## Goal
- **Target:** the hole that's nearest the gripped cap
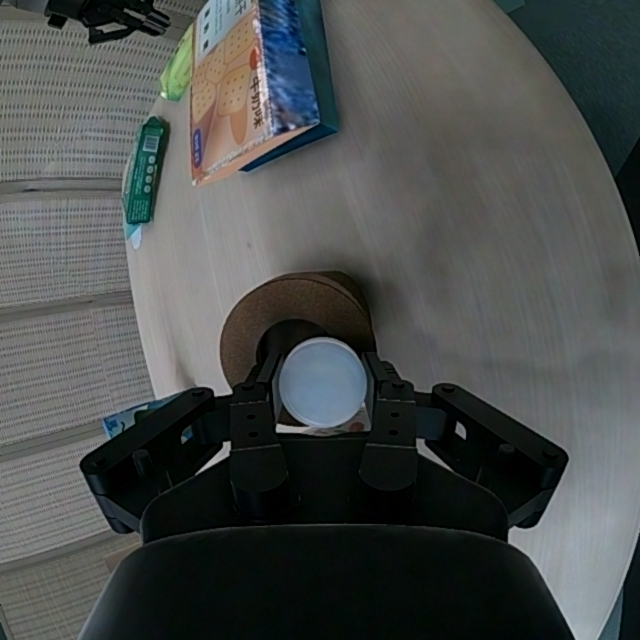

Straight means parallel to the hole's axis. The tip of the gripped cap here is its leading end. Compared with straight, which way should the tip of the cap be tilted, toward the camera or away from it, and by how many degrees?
Toward the camera, 12°
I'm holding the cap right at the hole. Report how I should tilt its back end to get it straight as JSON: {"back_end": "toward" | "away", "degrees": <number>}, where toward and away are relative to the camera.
{"back_end": "away", "degrees": 12}
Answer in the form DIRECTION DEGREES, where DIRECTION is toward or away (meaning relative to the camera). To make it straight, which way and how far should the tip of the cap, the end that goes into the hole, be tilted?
toward 12
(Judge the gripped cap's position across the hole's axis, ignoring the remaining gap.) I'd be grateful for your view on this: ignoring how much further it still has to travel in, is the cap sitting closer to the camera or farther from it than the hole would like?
farther
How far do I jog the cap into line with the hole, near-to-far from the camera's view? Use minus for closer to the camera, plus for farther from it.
-5 mm
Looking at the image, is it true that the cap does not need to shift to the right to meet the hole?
Yes
